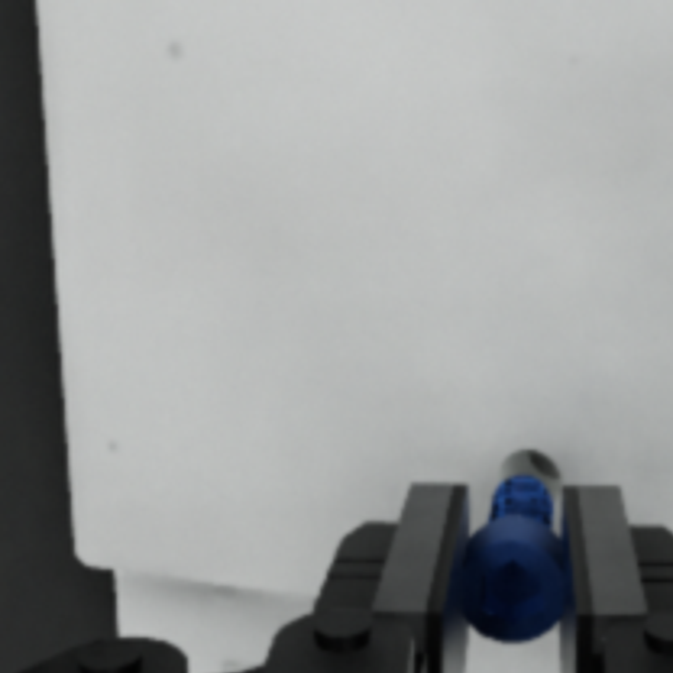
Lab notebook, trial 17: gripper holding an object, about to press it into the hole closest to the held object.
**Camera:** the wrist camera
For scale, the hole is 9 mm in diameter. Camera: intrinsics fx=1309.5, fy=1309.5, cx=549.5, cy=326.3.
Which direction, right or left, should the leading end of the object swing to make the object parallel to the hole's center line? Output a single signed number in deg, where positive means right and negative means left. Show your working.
Leading end at [522, 503]
20 mm back along its center line: [515, 564]
If it were straight, that would be at [474, 560]
The difference has a component of 39.6 px right
At about 8.05 px/mm, that's 39.6 / 8.05 = 4.9 mm
Its back end leans asin(4.9 / 20) = 14° that way, so its leading end points left
Answer: 14
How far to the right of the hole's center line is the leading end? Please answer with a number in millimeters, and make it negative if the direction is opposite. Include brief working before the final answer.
Leading end at [522, 503], hole at [529, 481]
Gap along the axis ≈ 8.9 mm
Pushed straight in, it lands at [541, 481]
Its miss has a component of 11.7 px right
Scale that way ≈ 6.88 px/mm
Offset = 11.7 / 6.88 = 1.7 mm
Answer: 1.7
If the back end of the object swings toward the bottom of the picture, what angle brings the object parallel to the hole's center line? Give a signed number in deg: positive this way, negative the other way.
0
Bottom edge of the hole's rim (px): [529, 511]
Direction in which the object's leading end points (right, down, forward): [0.02, -0.23, 0.97]
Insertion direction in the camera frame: [0.27, -0.21, 0.94]
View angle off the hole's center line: 25°
